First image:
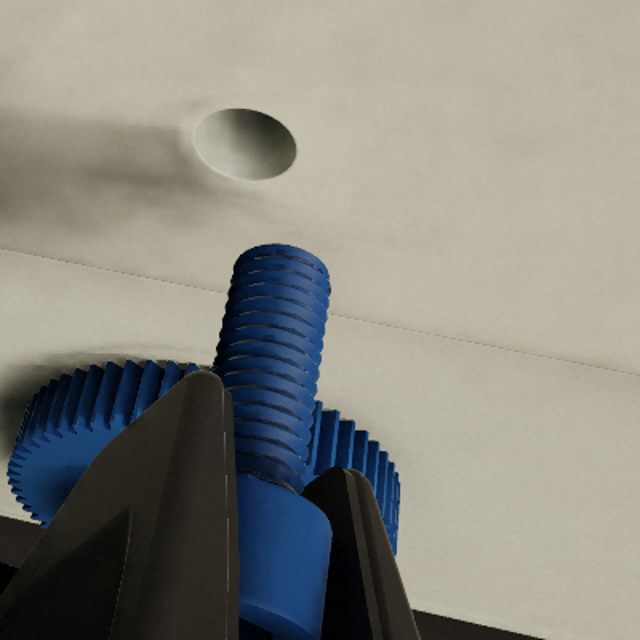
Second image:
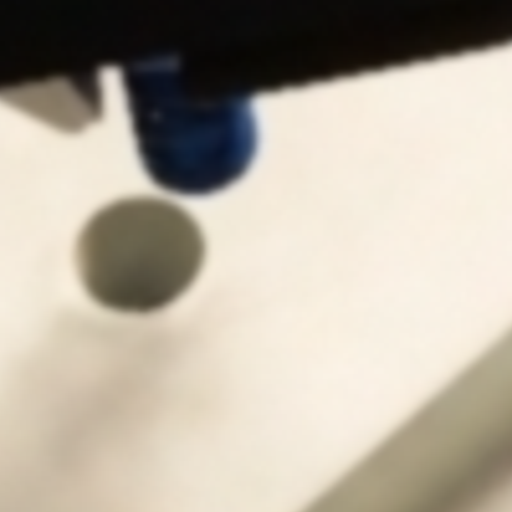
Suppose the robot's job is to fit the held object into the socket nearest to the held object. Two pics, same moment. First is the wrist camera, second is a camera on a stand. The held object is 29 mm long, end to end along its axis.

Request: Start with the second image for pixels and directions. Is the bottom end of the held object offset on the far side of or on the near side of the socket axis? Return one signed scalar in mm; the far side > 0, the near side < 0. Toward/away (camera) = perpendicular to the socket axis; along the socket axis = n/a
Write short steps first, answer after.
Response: The second image: leading end at x=199, y=146, socket at x=138, y=253
The first image: leading end at x=282, y=273, socket at x=244, y=146
Let g be the gap along the axis, d the offset away from the second image's camera, and s the offset to the right in the second image
s ≈ 5.8 mm
In the second image it looks 5.9 mm out along the axis: 0.52 g + 0.85 d - 0.01 s = 5.9
In the first image it looks 9.5 mm out along the axis: 0.73 g - 0.61 d + 0.31 s = 9.5
Solving: g = 10.9 mm, d = 0.4 mm
Final answer: 0.4

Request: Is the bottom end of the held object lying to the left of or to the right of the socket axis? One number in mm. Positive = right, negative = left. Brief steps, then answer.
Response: Leading end at x=199, y=146, socket at x=138, y=253
Gap along the axis ≈ 10.8 mm
Pushed straight in, it lands at x=220, y=228
Its miss has a component of 85.6 px right
Scale that way ≈ 14.72 px/mm
Offset = 85.6 / 14.72 = 5.8 mm
Final answer: 5.8

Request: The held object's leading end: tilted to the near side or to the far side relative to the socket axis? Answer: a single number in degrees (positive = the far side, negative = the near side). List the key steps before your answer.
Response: If it were straight, the held object would be seen about 32° from end-on
It's seen about 30° from end-on
Its back end leans 32 - 30 = 2° to the near side, so its leading end points to the far side
Final answer: 2
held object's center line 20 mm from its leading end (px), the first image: x=242, y=504
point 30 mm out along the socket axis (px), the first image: x=175, y=458
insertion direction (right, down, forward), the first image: [0.21, -0.74, 0.64]
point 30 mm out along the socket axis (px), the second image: x=75, y=20
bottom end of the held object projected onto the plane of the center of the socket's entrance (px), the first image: x=298, y=177
